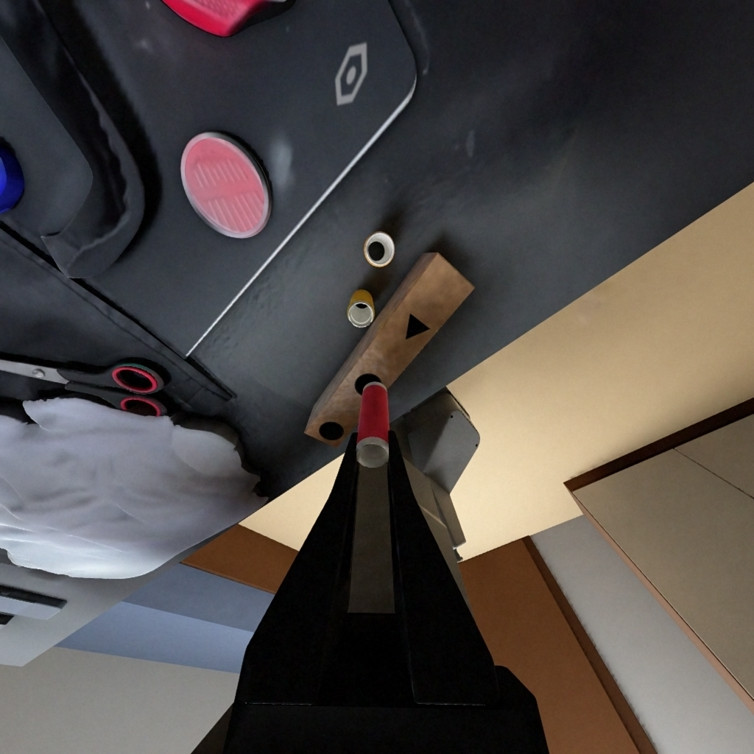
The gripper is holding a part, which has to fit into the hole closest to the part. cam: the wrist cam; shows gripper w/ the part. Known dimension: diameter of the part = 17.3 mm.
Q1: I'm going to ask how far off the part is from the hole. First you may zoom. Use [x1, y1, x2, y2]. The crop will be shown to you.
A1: [290, 290, 450, 450]
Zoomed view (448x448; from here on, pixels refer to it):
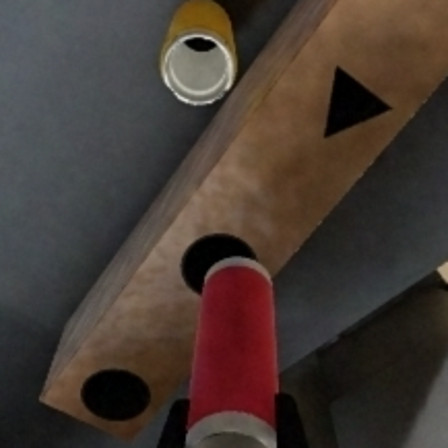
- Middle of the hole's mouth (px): [219, 267]
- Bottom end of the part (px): [237, 285]
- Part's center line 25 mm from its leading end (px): [235, 347]
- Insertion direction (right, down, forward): [-0.05, -0.48, 0.88]
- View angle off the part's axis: 32°
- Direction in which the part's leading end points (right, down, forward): [0.01, -0.48, 0.88]
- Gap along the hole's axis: 30.4 mm
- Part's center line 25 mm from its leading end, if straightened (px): [242, 347]
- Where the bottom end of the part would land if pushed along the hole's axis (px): [234, 229]

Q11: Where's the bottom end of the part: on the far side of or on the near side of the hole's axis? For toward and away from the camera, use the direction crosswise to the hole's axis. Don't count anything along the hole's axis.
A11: Near side

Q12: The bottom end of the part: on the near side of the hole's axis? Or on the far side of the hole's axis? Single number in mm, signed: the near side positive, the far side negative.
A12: 12.8

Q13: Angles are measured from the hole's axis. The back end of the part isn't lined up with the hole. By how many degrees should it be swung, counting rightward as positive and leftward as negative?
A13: +3°

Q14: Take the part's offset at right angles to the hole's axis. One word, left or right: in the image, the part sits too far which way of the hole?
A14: right
